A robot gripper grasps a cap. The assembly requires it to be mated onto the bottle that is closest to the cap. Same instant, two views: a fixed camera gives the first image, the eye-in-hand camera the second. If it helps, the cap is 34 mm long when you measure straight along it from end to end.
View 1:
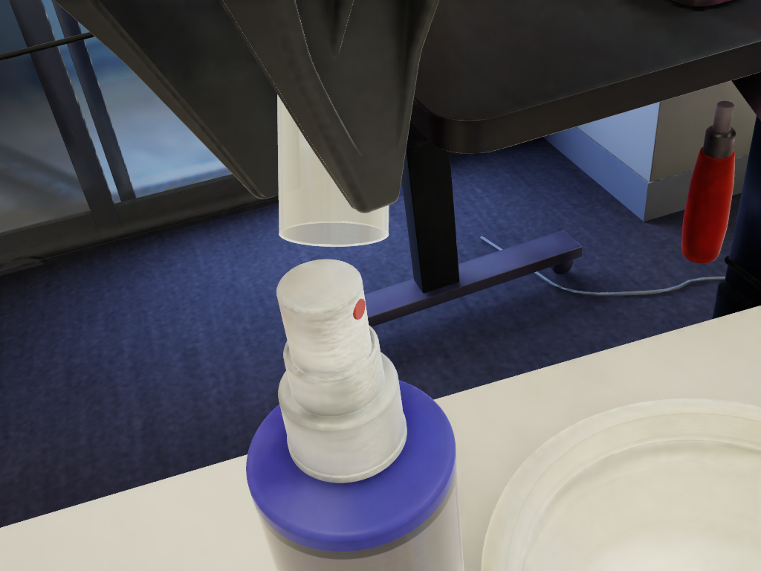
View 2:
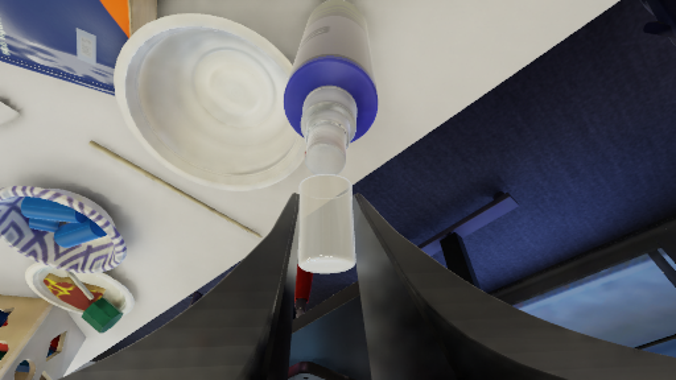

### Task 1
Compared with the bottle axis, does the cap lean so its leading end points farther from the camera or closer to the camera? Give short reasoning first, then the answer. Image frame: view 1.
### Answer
If it were straight, the cap would be seen about 57° from end-on
It's seen about 77° from end-on
Its rear end leans 77 - 57 = 20° farther from the camera, so its leading end points closer to the camera
Answer: Closer
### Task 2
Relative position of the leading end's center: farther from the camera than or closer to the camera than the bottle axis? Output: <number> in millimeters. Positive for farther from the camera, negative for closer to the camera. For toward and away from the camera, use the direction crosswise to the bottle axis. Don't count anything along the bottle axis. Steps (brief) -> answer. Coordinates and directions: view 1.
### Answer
View 1: leading end at (334, 233), bottle at (318, 282)
View 2: leading end at (325, 187), bottle at (325, 162)
Let g be the gap along the axis, d the offset away from view 1's camera, and s the offset to the right in view 1
s ≈ 4.8 mm
In view 1 it looks 9.1 mm out along the axis: 0.81 g + 0.59 d - 0.01 s = 9.1
In view 2 it looks 1.0 mm across the axis (right is positive): 0.66 d - 0.75 s = 1.0
Solving: g = 6.2 mm, d = 7.0 mm
Answer: +7.0
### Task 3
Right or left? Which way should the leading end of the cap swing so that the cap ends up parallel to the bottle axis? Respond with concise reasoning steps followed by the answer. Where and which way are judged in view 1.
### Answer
Leading end at (334, 233)
10 mm back along its center line: (334, 184)
If it were straight, that would be at (326, 191)
The difference has a component of 8.9 px right
At about 5.08 px/mm, that's 8.9 / 5.08 = 1.8 mm
Its rear end leans asin(1.8 / 10) = 10° that way, so its leading end points left
Answer: Right
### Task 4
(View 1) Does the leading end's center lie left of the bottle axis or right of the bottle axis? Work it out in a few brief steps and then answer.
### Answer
Leading end at (334, 233), bottle at (318, 282)
Gap along the axis ≈ 6.2 mm
Pushed straight on, it lands at (338, 258)
Its miss has a component of 23.8 px right
Scale that way ≈ 4.91 px/mm
Offset = 23.8 / 4.91 = 4.8 mm
Answer: Right
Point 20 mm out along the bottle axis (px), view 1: (301, 196)
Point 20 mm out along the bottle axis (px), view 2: (322, 193)
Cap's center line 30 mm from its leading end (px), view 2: (326, 256)
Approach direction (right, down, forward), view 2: [0.02, -0.65, 0.76]
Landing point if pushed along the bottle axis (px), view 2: (326, 178)
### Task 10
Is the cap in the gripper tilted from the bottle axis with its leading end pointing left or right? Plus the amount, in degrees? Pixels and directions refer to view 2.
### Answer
Left, 5°
